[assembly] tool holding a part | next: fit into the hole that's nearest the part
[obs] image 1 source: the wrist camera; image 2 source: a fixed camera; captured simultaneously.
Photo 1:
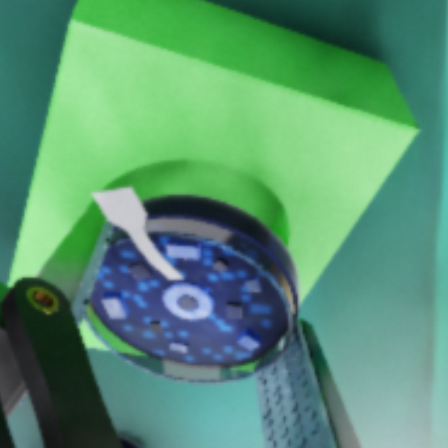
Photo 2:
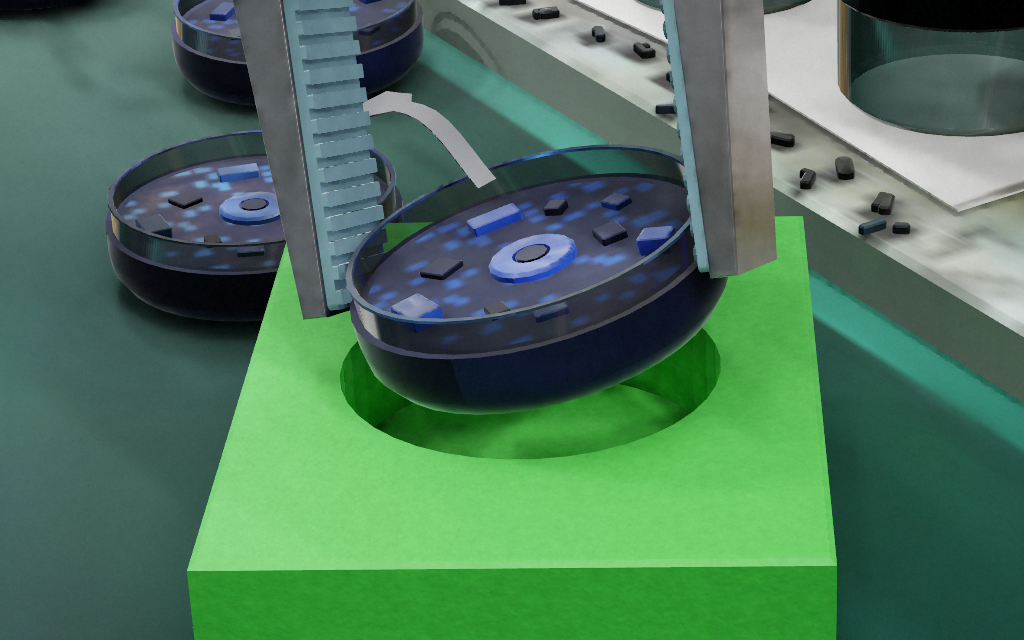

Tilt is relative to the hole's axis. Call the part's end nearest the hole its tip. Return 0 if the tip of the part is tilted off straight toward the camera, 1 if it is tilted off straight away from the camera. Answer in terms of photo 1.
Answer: 1
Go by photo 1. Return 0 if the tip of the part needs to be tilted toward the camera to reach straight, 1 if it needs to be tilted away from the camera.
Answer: 0
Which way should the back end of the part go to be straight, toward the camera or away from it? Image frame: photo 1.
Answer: Away from the camera, by 3°.
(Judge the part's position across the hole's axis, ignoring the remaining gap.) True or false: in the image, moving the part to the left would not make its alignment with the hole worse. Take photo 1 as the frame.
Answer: True
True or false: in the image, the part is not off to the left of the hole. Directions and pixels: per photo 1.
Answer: True
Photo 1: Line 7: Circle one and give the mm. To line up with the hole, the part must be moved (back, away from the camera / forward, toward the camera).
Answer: Forward, toward the camera, 3.5 mm
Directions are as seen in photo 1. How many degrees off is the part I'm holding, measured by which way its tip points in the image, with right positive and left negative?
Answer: 12°
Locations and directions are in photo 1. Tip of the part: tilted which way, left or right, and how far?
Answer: 12° to the right
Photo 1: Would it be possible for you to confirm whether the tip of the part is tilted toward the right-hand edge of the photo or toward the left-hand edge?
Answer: It is tilted toward the right-hand edge.
